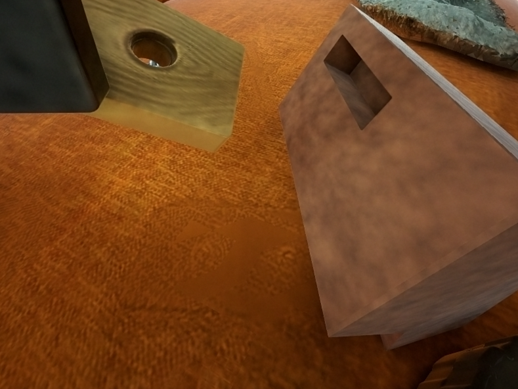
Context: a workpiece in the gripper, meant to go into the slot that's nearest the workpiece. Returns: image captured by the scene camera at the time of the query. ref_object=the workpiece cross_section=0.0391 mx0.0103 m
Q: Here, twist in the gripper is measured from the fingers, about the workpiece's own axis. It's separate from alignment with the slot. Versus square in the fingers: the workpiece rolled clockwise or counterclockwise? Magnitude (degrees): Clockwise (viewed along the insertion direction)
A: Clockwise, 18°

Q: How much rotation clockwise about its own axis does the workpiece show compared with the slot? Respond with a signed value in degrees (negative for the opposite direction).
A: 17

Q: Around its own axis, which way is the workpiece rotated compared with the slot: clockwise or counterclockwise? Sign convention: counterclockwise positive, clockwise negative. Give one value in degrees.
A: -17

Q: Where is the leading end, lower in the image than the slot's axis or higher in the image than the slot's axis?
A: Lower

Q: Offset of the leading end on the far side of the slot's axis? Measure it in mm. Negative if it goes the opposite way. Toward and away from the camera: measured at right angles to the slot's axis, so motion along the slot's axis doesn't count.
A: 15.3

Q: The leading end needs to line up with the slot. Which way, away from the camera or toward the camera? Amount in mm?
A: Toward, 15.3 mm

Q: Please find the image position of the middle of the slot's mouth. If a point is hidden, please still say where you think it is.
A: [350, 75]

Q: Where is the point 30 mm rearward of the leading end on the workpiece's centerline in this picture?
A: [131, 52]

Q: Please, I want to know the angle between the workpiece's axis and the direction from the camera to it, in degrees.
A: 76°

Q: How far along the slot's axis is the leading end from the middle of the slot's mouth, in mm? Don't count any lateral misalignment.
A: 28.1 mm

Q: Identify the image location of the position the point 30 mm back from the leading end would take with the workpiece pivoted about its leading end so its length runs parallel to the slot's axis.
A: [130, 54]

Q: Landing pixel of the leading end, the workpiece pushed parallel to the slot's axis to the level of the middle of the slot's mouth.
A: [302, 122]
